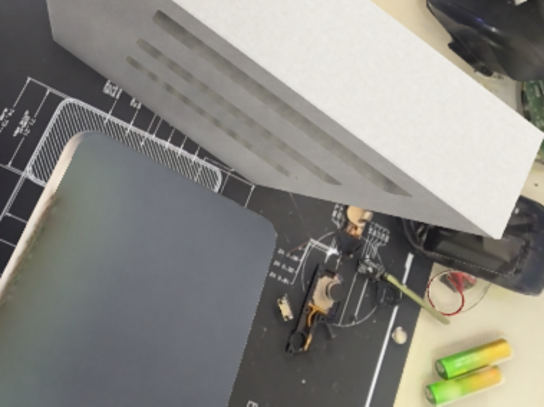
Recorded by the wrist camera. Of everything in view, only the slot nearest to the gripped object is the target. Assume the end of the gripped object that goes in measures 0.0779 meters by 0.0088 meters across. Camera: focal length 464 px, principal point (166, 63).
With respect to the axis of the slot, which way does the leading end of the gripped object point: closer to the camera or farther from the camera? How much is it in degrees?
farther, 4°
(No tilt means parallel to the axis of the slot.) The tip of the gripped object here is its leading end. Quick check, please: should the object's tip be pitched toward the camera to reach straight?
Yes
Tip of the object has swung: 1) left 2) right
1
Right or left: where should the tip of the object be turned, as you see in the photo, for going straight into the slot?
right
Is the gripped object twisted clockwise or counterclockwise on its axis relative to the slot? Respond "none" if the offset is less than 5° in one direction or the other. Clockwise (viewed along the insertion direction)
clockwise
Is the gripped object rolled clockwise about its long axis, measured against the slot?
yes
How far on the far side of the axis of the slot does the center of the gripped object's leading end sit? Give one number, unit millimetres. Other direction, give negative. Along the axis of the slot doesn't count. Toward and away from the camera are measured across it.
2
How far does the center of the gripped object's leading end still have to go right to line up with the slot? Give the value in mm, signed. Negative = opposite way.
3
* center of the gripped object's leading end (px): (186, 178)
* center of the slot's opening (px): (238, 113)
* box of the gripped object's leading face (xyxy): [87, 126, 275, 222]
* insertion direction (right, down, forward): [0.56, -0.79, 0.25]
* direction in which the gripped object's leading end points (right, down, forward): [0.38, -0.85, 0.35]
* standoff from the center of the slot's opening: 26 mm
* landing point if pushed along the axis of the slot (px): (230, 110)
